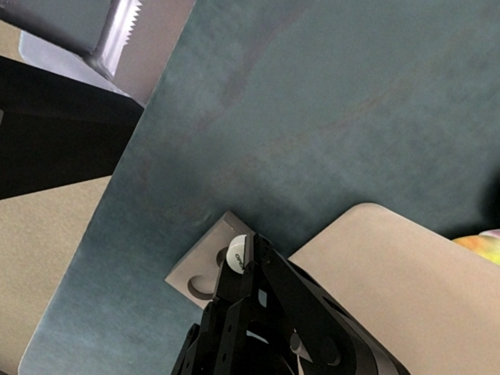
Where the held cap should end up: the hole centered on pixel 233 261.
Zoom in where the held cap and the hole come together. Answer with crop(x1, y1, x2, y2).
crop(170, 180, 300, 310)
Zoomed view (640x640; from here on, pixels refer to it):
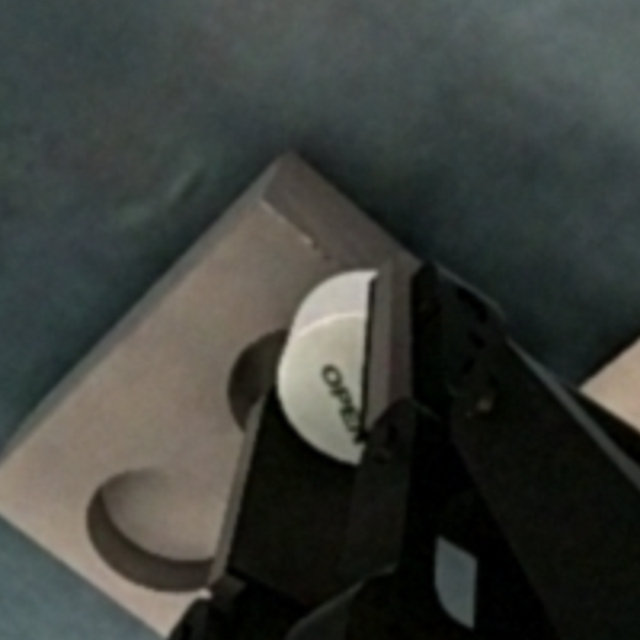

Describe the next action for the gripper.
Shift the held cap 9.8 mm to the left and 20.7 mm away from the viewer. Then slide it straight in.

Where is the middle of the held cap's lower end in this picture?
[375, 343]

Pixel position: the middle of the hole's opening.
[311, 400]

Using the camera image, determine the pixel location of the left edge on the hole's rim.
[228, 380]

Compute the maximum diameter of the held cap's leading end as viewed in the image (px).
168

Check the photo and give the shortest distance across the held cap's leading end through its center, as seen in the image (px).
141

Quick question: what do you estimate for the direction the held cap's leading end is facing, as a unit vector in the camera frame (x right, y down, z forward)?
[0.11, -0.27, 0.96]

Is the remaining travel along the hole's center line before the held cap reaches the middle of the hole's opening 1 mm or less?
No

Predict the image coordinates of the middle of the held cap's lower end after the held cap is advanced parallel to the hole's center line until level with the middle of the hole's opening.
[377, 328]

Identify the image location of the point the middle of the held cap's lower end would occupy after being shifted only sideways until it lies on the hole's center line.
[306, 417]
